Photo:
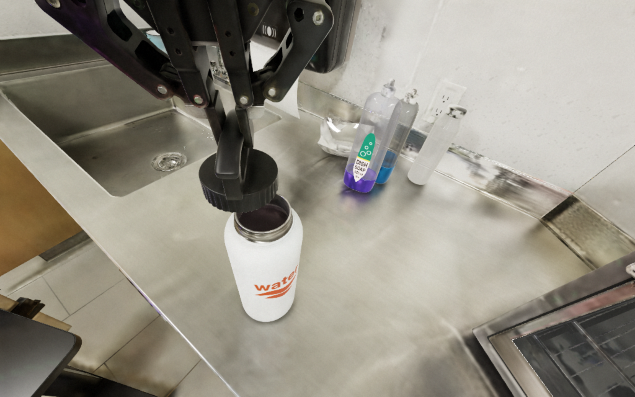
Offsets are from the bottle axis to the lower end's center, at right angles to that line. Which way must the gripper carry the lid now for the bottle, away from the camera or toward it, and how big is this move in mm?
Toward the camera, 6.5 mm.

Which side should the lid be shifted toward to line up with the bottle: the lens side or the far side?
the lens side

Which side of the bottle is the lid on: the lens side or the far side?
the far side

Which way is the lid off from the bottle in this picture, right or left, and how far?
Left, 18.3 mm

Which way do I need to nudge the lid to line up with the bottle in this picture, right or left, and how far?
Right, 18.3 mm
